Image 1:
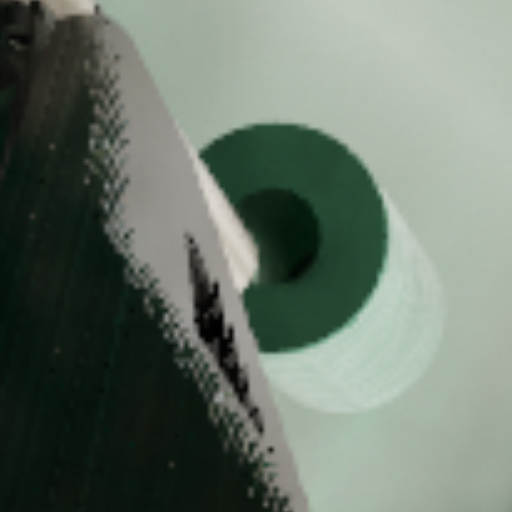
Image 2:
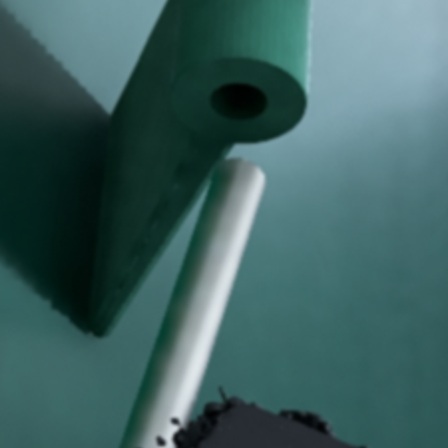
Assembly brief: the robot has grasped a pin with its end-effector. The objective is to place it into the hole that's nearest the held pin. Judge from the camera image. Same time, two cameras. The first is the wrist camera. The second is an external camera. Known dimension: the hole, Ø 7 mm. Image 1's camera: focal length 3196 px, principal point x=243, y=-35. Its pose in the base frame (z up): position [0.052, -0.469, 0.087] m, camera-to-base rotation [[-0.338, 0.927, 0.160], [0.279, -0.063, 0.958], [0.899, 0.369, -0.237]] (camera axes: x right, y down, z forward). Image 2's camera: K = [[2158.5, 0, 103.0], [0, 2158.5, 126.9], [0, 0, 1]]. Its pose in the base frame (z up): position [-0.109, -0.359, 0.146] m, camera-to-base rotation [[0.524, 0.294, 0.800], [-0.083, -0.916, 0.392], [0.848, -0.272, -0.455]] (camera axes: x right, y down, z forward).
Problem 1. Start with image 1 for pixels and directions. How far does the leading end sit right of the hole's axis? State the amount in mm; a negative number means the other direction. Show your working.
Leading end at x=214, y=264, hole at x=272, y=236
Gap along the axis ≈ 7.5 mm
Pushed straight in, it lands at x=232, y=279
Its miss has a component of 40.1 px left
Scale that way ≈ 14.23 px/mm
Offset = 40.1 / 14.23 = 2.8 mm
=> -2.8
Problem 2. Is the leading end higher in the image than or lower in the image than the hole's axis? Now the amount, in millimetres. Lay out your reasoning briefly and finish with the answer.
Leading end at x=214, y=264, hole at x=272, y=236
Gap along the axis ≈ 7.5 mm
Pushed straight in, it lands at x=232, y=279
Its miss has a component of 42.1 px down in the image
Scale that way ≈ 14.3 px/mm
Offset = 42.1 / 14.3 = 2.9 mm
=> 2.9 mm lower
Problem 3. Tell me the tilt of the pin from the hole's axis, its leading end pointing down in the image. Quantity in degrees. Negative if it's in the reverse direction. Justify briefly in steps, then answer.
Leading end at x=214, y=264
10 mm back along its center line: x=178, y=212
If it were straight, that would be at x=188, y=241
The difference has a component of 29.4 px up in the image
At about 15.41 px/mm, that's 29.4 / 15.41 = 1.9 mm
Its back end leans asin(1.9 / 10) = 11° that way, so its leading end points down in the image
=> 11
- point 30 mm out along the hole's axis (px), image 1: x=198, y=160
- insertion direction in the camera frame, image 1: [0.16, 0.24, 0.96]
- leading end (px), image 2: x=241, y=172
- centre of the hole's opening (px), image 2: x=238, y=101
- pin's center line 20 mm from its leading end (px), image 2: x=198, y=302
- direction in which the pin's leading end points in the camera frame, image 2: [0.28, -0.72, 0.64]
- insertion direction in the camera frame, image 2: [0.09, -0.78, 0.63]
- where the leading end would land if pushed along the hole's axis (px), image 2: x=244, y=123
